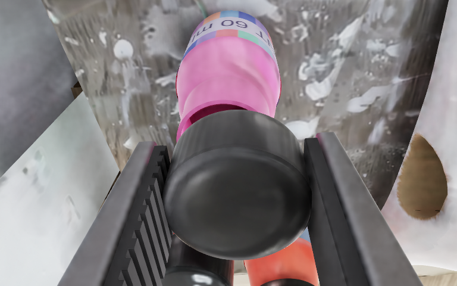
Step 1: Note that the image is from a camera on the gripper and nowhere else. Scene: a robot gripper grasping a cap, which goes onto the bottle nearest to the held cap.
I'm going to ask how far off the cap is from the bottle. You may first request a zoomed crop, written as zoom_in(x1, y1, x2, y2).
zoom_in(140, 50, 370, 280)
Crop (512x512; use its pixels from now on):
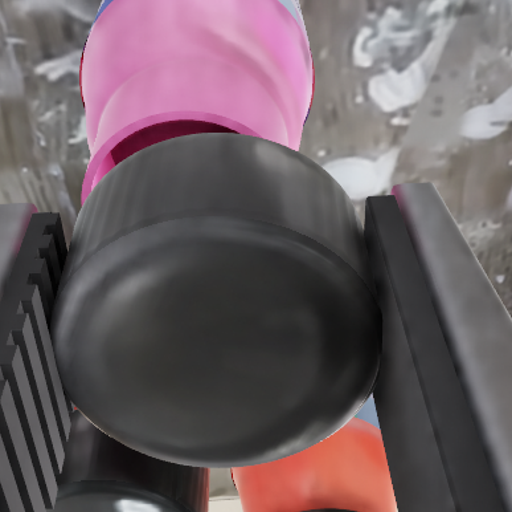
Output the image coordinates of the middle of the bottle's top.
(188, 207)
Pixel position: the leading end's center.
(217, 261)
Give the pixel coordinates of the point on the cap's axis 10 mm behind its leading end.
(216, 315)
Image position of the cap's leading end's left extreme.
(72, 254)
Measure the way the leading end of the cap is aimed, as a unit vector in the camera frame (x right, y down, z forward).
[0.03, -0.54, 0.84]
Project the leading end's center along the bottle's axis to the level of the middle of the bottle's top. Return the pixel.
(218, 218)
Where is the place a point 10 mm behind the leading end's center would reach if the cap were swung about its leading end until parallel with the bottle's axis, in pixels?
(217, 315)
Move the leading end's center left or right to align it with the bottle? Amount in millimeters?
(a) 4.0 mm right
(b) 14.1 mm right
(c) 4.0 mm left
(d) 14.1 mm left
c
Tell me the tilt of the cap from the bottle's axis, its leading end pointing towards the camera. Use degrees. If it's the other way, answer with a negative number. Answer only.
-0.5
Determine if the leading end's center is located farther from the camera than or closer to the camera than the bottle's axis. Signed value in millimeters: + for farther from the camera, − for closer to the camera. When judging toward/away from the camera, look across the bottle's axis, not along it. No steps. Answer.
1.5
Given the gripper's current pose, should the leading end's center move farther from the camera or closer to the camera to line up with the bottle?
closer
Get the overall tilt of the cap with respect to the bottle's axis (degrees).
0.5
